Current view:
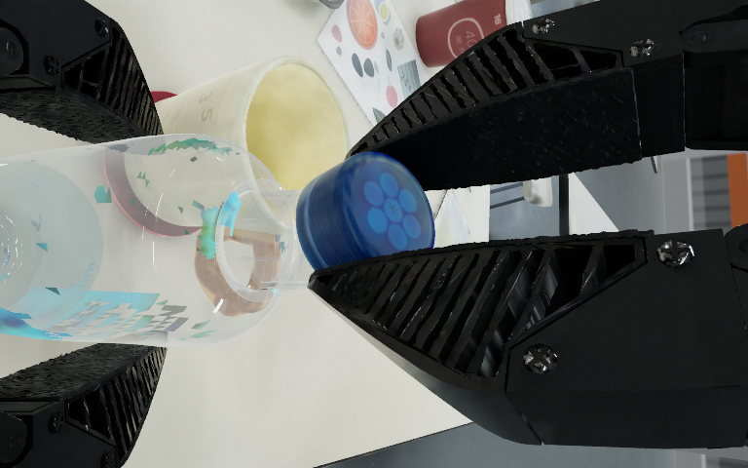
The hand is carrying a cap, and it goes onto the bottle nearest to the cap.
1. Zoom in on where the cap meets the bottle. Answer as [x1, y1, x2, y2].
[200, 110, 420, 330]
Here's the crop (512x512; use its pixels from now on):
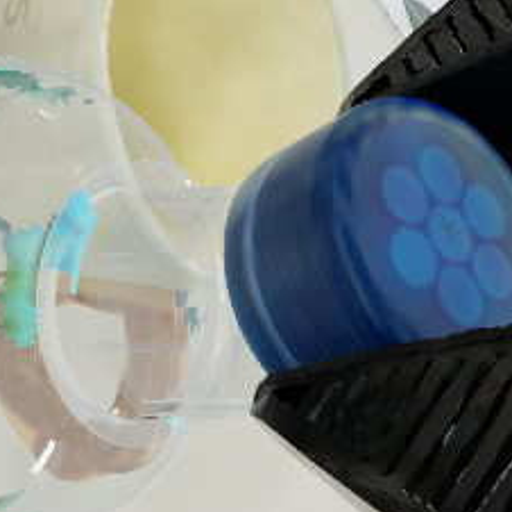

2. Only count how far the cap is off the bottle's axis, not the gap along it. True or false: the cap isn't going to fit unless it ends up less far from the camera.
True

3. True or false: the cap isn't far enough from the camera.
False

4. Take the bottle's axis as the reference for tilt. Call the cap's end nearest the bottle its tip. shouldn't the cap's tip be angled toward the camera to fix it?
yes

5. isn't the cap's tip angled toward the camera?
no

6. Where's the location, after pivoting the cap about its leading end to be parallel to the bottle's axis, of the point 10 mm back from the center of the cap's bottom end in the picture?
[423, 284]

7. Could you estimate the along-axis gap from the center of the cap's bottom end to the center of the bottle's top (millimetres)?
7.8

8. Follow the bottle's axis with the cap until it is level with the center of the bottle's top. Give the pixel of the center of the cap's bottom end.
[284, 288]

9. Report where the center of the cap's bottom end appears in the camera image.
[342, 287]

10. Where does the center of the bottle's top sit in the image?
[256, 301]

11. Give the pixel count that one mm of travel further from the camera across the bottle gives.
6.0

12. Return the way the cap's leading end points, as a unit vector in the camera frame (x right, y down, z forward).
[-0.67, 0.31, 0.68]

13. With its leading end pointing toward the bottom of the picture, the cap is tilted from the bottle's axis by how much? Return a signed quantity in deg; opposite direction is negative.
17

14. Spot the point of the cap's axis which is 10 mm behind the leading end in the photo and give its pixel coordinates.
[405, 256]
